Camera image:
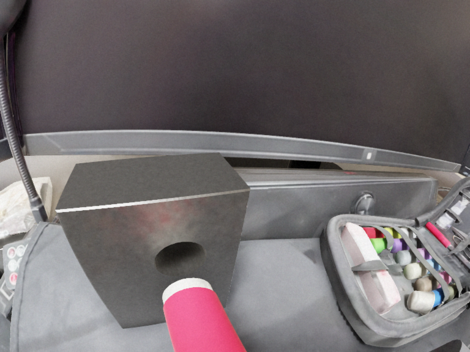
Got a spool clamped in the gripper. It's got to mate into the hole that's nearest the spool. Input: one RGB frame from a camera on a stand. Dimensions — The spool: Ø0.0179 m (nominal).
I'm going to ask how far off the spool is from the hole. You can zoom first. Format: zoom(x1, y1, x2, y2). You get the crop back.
zoom(80, 172, 260, 352)
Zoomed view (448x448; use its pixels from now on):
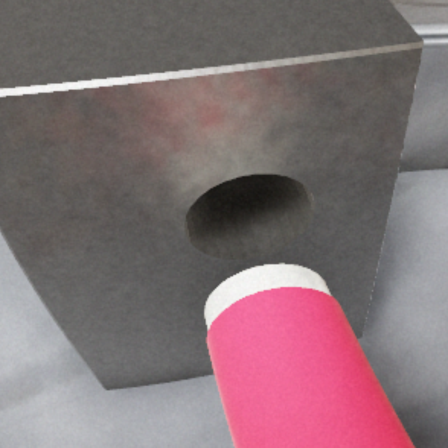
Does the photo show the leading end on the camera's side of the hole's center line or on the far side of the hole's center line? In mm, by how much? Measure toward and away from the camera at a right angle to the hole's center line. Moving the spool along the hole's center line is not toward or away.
Camera's side, 2 mm
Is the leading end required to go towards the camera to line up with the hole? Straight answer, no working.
No
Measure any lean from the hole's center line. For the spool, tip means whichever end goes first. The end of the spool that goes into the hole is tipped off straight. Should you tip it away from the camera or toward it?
toward
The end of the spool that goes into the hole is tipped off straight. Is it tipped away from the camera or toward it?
away
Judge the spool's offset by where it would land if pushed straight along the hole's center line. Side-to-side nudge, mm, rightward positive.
2 mm
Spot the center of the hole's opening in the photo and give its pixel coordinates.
x=251, y=220
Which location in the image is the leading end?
x=266, y=304
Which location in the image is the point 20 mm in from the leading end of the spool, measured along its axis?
x=314, y=430
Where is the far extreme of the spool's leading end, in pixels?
x=279, y=337
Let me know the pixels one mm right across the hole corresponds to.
6.4
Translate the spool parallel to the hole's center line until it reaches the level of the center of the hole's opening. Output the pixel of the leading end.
x=239, y=216
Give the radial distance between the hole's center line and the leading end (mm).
2 mm
